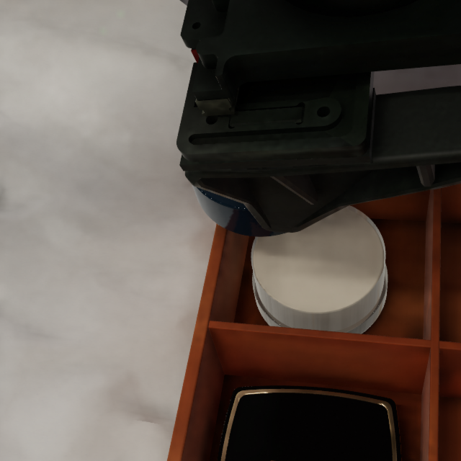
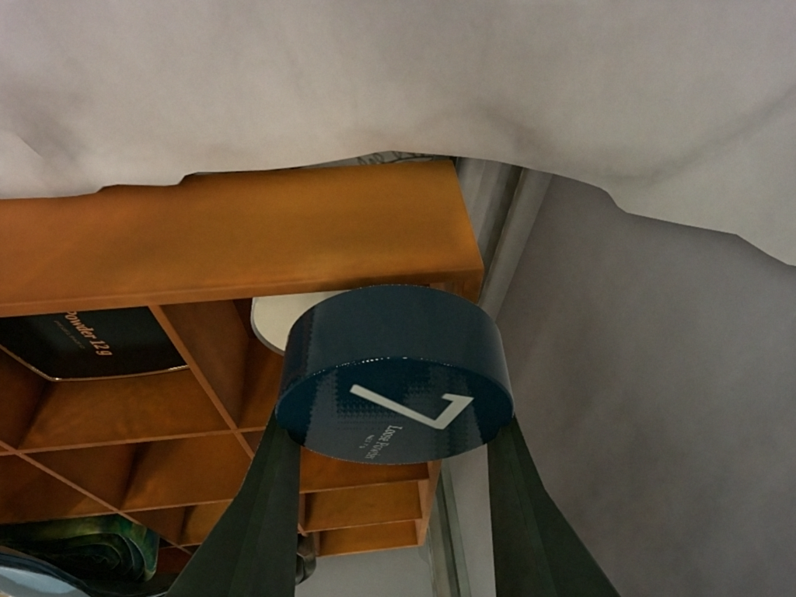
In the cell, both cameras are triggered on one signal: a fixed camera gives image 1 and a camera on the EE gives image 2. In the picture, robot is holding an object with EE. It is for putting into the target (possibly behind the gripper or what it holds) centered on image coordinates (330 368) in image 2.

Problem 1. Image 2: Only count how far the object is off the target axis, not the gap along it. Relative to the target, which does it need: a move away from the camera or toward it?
away

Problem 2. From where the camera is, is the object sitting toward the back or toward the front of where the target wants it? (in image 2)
front

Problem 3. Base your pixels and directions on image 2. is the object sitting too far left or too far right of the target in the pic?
too far right

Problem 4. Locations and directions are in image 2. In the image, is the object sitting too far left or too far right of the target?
Right

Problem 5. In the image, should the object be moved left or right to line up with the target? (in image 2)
Left

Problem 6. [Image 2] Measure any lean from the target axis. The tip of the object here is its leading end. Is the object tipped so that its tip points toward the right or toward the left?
Its tip points toward the right.

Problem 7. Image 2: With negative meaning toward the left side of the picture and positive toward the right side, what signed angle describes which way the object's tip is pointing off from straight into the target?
+5°
